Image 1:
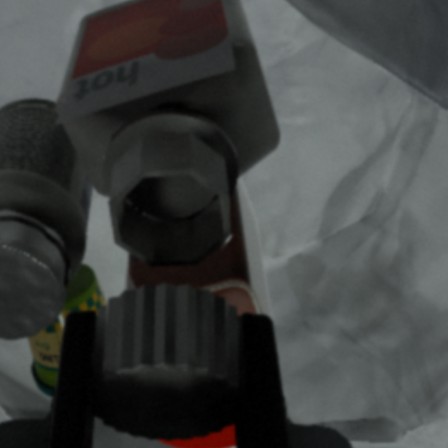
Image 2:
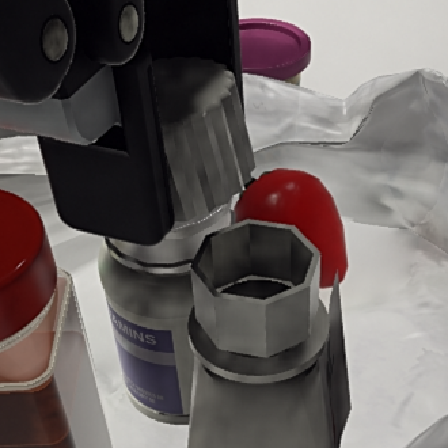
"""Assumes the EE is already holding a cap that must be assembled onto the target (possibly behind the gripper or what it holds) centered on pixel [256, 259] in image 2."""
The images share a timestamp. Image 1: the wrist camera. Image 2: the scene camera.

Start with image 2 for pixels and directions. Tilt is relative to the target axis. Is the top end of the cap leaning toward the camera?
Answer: No

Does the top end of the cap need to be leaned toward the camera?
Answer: Yes

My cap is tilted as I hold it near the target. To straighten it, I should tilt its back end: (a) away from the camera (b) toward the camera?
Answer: b

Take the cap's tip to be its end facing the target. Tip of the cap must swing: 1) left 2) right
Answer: 1

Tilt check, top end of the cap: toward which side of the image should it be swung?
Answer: Right

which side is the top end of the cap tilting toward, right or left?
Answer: left

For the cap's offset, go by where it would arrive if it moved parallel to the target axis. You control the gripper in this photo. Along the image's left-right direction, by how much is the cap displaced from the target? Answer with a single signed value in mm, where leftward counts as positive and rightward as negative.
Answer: +15.4 mm

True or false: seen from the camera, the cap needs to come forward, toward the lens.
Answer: True

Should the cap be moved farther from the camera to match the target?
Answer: No

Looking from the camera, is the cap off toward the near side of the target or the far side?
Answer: Far side
